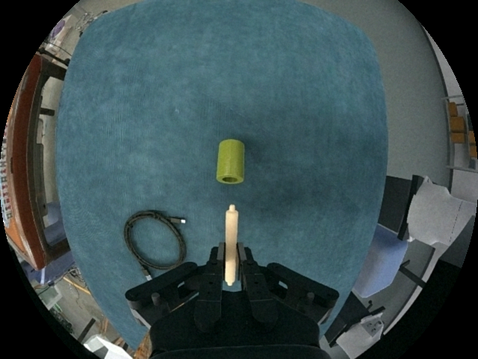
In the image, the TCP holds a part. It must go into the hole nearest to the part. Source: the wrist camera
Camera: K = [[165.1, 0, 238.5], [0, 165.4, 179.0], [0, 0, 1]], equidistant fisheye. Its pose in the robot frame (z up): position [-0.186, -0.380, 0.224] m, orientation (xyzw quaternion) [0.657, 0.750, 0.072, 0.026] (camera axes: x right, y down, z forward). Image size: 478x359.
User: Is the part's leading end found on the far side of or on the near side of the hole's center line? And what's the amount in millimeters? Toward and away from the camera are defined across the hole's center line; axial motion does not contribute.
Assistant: Can't tell exactly from this view: somewhere between 8 mm to the near side and 5 mm to the far side. I'd look again from closer, or from another side.

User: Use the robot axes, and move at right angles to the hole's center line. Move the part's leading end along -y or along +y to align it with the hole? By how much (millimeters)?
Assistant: -y, 3 mm

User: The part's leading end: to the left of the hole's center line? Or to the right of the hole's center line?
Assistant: Right

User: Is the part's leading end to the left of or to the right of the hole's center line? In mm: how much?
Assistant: Right, 3 mm

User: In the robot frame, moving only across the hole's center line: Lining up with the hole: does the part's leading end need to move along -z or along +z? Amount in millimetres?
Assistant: Hard to tell from this view: somewhere between 14 mm -z and 1 mm +z. I'd look again from closer, or from another side.

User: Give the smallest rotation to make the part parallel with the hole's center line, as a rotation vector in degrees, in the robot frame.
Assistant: [3, -29, -1]

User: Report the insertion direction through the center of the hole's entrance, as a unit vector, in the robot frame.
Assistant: [-0.89, -0.07, -0.45]

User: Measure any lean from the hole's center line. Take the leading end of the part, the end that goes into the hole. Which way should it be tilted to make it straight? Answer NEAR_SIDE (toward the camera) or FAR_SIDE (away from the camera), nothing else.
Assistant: FAR_SIDE

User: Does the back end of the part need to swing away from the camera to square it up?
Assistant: No

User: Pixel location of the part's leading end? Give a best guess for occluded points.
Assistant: (232, 205)

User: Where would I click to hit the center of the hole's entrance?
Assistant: (230, 179)

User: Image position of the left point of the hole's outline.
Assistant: (222, 179)

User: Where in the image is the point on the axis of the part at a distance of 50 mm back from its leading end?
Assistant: (230, 251)

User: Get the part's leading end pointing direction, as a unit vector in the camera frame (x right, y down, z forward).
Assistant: [0.05, -0.98, -0.17]

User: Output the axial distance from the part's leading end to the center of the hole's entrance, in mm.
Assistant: 26 mm

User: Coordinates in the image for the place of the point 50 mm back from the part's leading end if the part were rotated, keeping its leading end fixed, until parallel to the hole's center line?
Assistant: (230, 261)

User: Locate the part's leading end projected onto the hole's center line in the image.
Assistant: (228, 205)

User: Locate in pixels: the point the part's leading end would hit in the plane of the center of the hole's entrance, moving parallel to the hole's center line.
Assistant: (233, 178)
